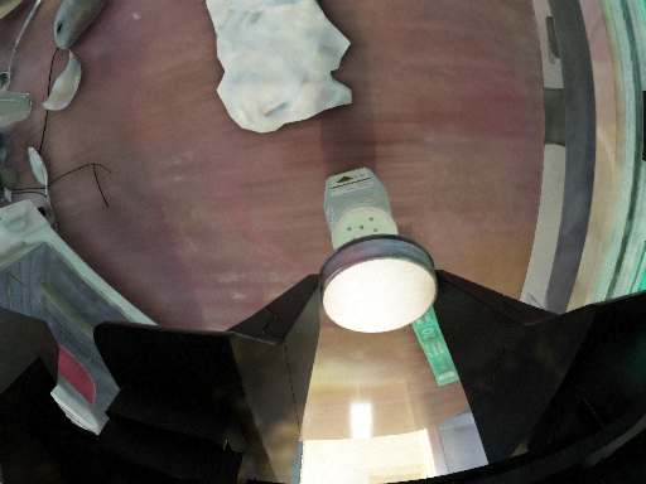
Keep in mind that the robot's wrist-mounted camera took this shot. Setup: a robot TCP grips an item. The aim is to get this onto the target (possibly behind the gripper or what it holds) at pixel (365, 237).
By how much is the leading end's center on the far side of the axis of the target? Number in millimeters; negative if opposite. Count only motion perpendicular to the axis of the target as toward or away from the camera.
-8.4
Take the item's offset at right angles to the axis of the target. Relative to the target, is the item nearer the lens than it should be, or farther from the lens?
Nearer
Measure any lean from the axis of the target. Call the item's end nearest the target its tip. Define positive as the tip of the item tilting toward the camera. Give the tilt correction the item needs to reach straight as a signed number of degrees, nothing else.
-14
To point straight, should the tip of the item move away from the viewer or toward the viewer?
away
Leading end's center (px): (377, 279)
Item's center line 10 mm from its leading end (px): (379, 299)
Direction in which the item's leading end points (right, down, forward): [0.04, -0.63, 0.78]
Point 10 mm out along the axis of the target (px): (367, 245)
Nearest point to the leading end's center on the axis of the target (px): (381, 296)
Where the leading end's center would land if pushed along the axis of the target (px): (362, 224)
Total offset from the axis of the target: 8.4 mm
